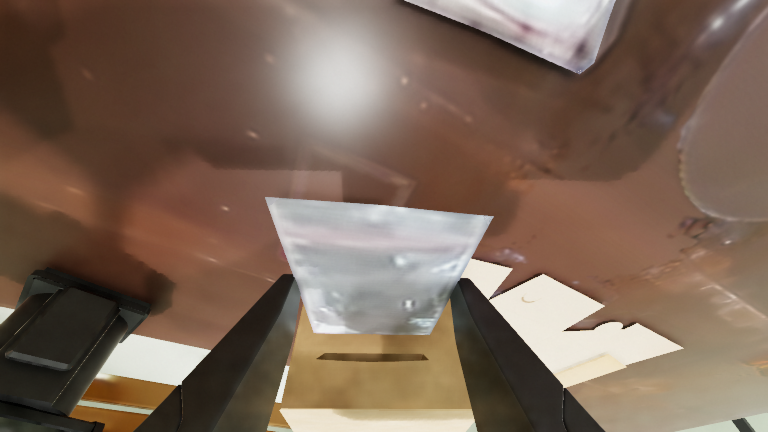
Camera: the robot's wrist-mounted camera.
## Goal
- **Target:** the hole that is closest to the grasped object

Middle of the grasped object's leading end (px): (372, 333)
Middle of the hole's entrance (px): (372, 357)
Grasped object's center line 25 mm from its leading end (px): (373, 308)
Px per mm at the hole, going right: 2.3
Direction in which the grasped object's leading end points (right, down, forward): [-0.04, 0.66, 0.75]
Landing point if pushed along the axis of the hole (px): (371, 351)

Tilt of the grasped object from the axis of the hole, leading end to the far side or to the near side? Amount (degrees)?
Far side, 7°

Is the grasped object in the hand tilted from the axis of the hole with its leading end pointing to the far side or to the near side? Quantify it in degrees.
Far side, 7°

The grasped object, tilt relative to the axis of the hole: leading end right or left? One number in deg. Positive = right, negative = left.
0

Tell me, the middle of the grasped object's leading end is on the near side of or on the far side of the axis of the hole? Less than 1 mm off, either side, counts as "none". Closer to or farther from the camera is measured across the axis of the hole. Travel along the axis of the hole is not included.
Far side

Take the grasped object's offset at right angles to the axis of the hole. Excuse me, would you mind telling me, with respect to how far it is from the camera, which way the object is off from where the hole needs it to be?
Too far from the camera
